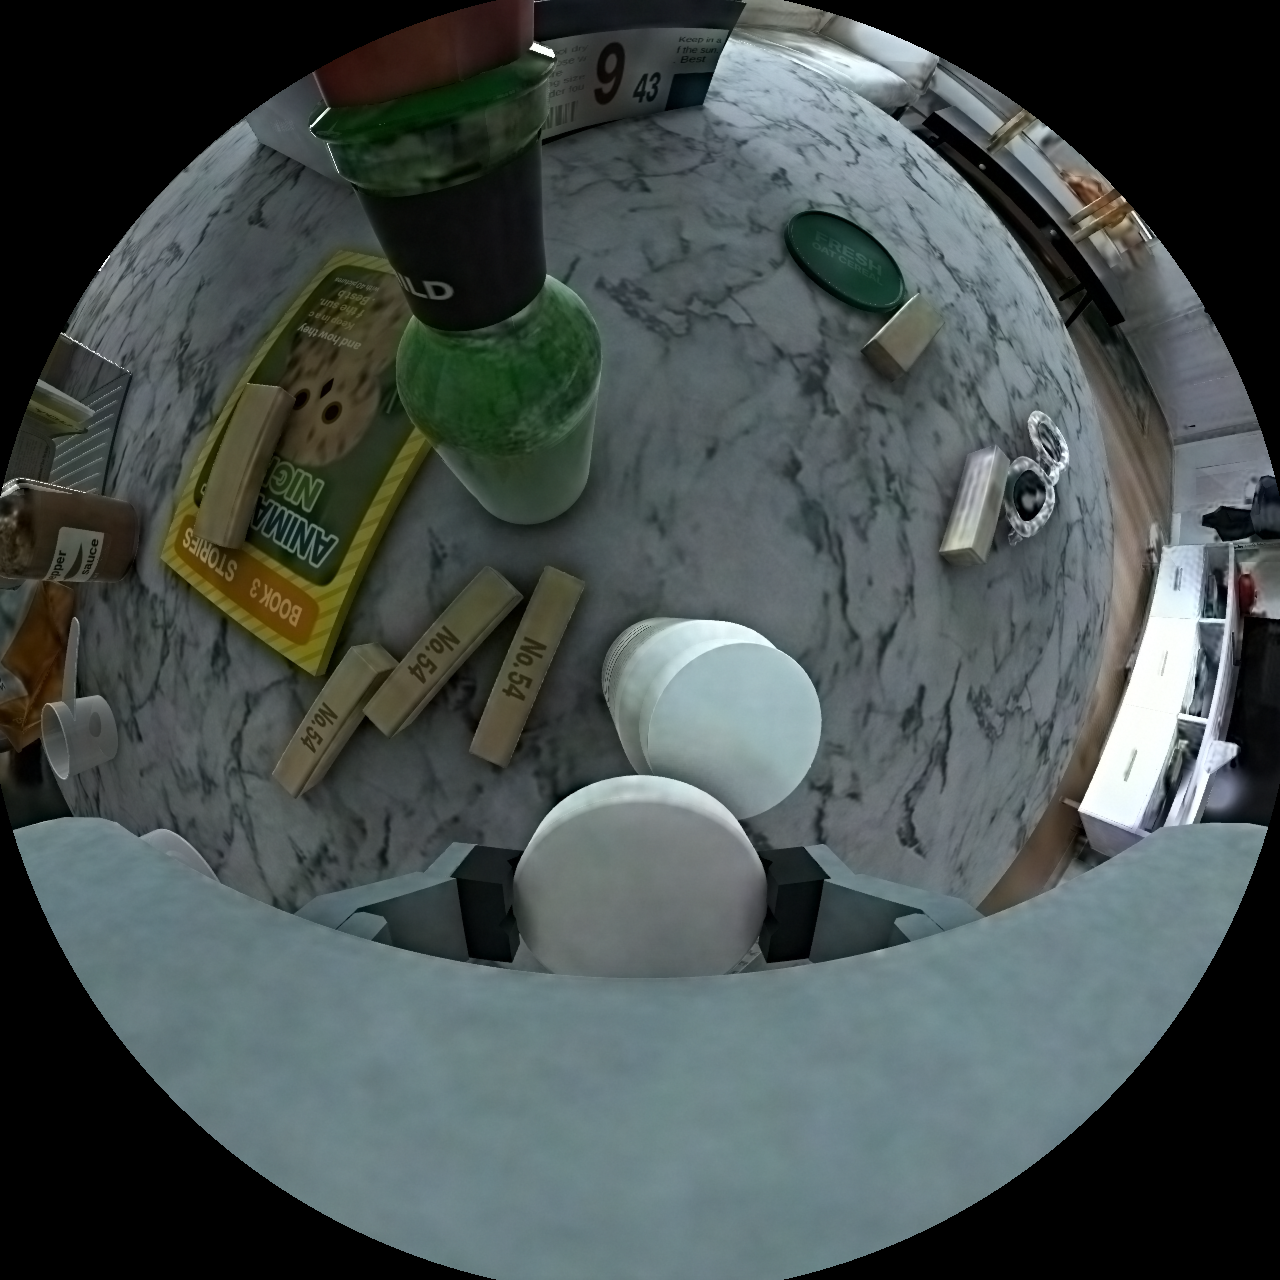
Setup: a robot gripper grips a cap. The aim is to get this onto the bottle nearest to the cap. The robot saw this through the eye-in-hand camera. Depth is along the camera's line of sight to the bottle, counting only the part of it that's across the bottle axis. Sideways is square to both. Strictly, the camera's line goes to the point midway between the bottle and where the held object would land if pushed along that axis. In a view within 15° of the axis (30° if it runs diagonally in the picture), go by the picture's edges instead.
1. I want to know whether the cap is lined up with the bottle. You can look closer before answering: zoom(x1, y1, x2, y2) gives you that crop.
zoom(370, 530, 970, 1130)
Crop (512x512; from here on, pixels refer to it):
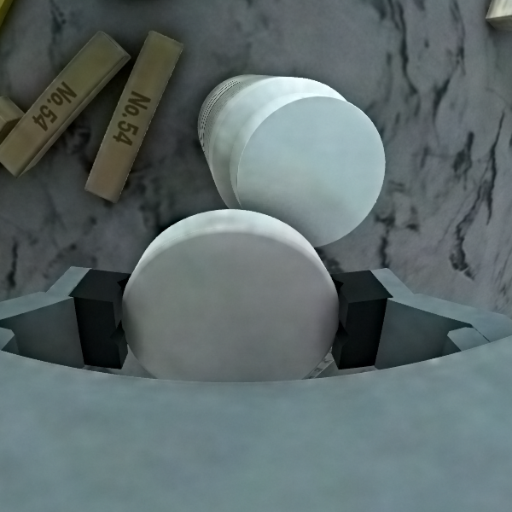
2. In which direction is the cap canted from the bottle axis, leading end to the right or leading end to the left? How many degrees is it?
Right, 5°
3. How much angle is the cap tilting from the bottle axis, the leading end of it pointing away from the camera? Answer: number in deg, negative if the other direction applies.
+8
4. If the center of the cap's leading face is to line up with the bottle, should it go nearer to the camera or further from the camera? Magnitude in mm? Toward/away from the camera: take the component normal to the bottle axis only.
Nearer, 12.1 mm
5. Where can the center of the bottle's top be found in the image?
x=316, y=176
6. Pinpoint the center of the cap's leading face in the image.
x=230, y=300
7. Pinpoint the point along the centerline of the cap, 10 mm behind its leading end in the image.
x=230, y=321
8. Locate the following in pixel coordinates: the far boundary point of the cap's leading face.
x=275, y=362
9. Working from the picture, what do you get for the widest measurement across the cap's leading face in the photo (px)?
194 px
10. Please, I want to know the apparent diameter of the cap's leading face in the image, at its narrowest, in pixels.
163 px
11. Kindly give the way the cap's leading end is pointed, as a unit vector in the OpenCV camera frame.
[0.00, 0.02, 1.00]
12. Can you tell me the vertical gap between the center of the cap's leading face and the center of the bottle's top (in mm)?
10.2 mm
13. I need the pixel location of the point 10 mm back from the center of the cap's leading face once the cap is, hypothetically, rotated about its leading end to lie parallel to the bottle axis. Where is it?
x=237, y=324
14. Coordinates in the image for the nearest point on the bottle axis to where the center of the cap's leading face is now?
x=331, y=187
